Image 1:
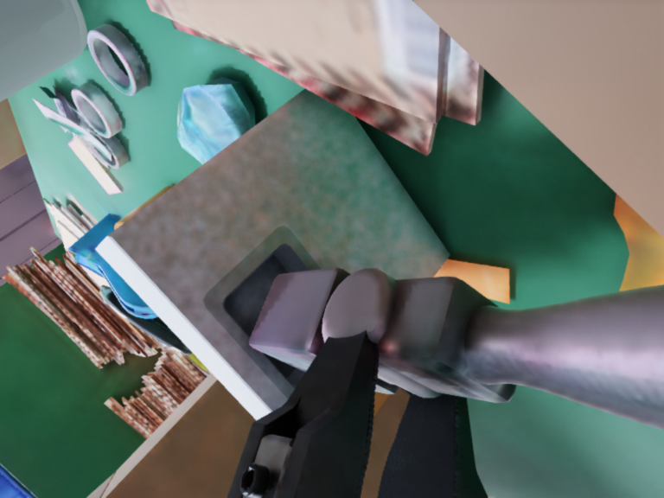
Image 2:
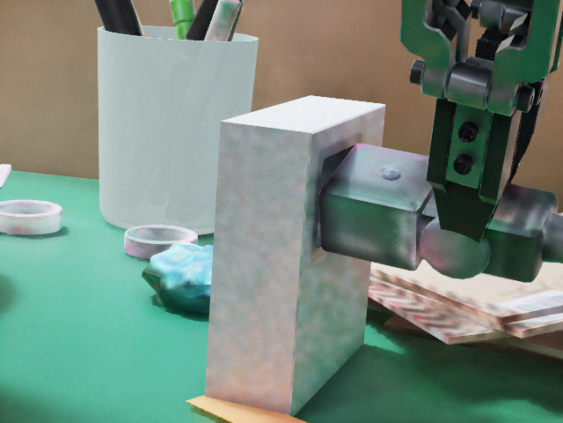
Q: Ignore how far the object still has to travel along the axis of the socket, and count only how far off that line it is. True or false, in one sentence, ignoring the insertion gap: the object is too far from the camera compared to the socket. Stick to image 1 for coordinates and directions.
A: True, it is too far from the camera.

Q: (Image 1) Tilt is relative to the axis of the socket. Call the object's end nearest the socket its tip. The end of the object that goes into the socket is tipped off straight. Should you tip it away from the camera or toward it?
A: away

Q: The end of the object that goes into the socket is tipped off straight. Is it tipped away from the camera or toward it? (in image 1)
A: toward

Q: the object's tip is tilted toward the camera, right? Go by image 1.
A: yes

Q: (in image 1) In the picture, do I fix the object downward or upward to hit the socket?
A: Fix it upward in the picture.

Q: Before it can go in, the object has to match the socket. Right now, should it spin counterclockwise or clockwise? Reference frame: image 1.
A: clockwise

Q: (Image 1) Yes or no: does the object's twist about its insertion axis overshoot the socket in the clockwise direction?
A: No
